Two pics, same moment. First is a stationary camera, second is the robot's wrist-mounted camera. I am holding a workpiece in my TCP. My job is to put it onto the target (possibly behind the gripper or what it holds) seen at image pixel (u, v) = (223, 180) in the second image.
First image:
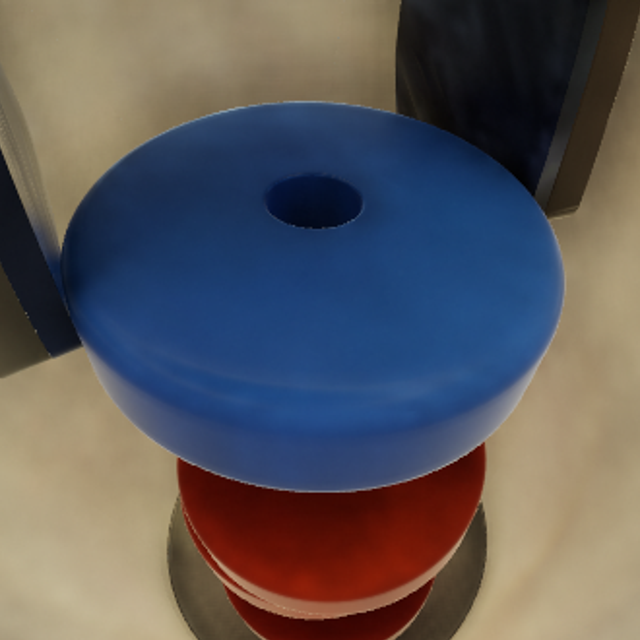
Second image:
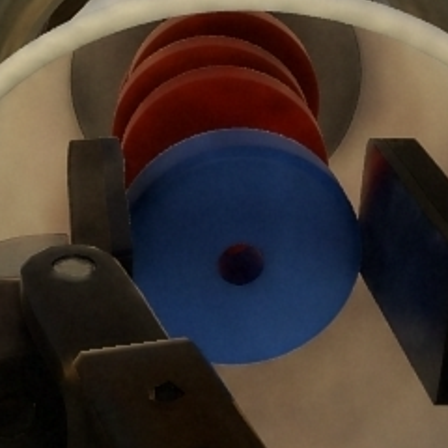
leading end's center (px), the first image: (312, 297)
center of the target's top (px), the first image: (329, 437)
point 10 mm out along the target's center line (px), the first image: (323, 386)
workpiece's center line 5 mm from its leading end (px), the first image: (313, 250)
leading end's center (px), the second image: (230, 233)
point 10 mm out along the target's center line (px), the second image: (226, 204)
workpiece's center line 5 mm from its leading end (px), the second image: (235, 248)
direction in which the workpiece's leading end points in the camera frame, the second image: [-0.03, -0.35, 0.94]
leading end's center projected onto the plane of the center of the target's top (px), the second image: (224, 177)
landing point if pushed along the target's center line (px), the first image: (328, 434)

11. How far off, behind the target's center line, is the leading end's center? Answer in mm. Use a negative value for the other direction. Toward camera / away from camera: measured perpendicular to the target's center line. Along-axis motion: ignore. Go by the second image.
-0.5

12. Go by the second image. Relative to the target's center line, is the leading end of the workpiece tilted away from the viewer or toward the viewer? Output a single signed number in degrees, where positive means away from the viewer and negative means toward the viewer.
-3

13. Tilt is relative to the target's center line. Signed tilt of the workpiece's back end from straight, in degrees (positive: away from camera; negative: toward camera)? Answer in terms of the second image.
+3°

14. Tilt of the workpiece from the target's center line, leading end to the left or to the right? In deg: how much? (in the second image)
left, 6°

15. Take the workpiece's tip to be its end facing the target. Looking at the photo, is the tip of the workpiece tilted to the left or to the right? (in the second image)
To the left.
